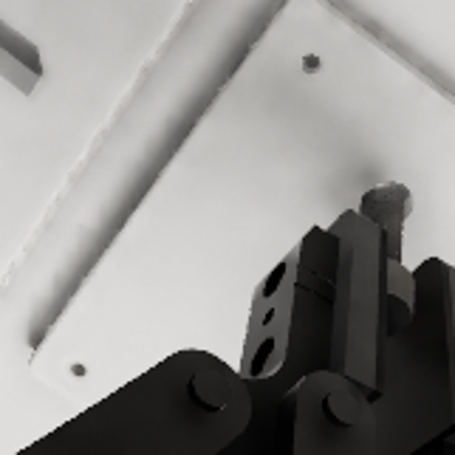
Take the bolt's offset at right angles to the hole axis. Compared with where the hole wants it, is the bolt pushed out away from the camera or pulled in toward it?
Pulled in
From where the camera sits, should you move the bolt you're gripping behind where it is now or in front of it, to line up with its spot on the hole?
Behind
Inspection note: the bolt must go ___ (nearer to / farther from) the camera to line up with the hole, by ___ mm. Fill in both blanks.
Farther from, 2.7 mm
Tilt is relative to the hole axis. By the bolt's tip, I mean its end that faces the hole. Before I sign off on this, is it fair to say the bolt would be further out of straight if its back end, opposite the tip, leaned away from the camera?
Yes
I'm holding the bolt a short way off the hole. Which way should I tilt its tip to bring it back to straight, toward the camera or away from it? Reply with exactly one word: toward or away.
away
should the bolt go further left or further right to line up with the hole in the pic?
further right
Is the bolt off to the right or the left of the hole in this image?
The left
